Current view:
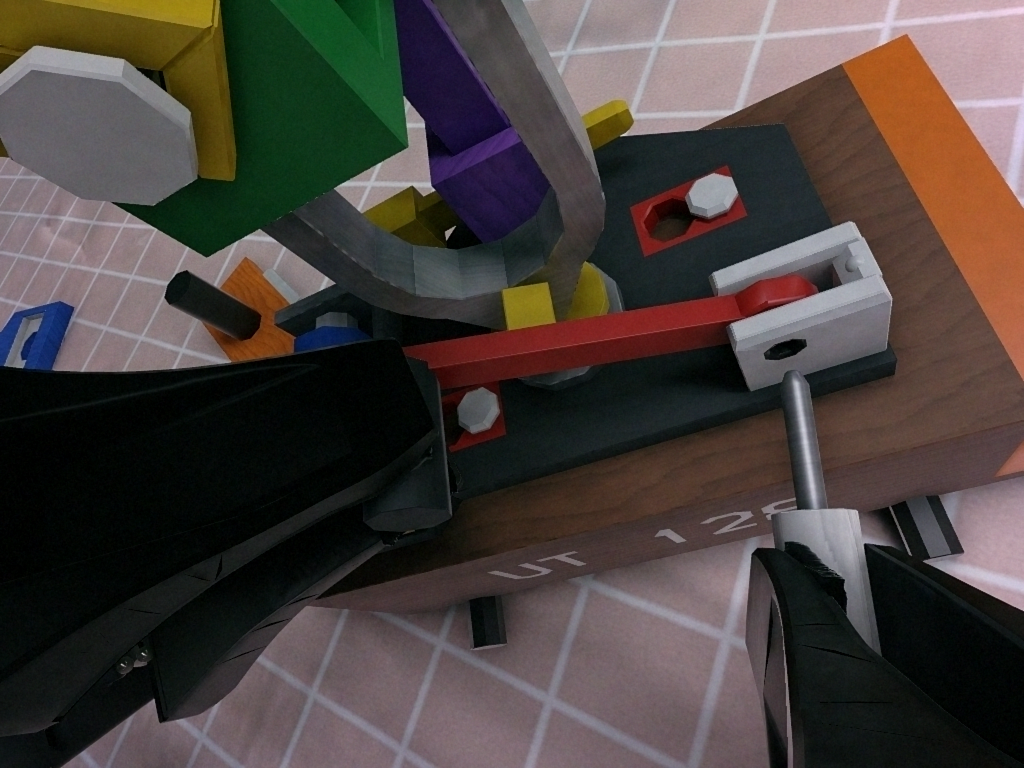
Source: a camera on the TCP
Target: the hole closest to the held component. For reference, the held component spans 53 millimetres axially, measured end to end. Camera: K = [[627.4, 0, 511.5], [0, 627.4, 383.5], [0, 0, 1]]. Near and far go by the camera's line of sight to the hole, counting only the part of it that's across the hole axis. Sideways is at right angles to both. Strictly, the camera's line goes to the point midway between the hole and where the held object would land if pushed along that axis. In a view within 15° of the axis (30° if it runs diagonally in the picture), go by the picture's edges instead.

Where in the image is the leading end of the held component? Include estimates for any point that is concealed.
[792, 371]
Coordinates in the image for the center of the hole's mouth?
[785, 349]
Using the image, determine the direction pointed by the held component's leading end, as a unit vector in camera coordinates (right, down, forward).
[-0.02, -0.96, 0.28]
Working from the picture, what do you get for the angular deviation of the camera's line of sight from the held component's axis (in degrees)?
74.6 deg
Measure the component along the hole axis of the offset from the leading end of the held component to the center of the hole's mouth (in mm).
5.7 mm
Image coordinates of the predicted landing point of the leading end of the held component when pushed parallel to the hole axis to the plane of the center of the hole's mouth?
[782, 345]
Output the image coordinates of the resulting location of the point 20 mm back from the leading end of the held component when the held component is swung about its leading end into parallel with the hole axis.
[831, 471]
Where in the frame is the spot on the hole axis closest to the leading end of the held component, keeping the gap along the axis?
[795, 375]
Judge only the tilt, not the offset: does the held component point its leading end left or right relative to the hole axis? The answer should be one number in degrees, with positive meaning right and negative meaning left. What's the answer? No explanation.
11.4
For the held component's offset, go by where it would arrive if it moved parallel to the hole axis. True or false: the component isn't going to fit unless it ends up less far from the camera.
False
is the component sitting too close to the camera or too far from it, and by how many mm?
too close to the camera, 2.3 mm
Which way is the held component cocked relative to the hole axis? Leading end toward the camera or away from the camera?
Toward
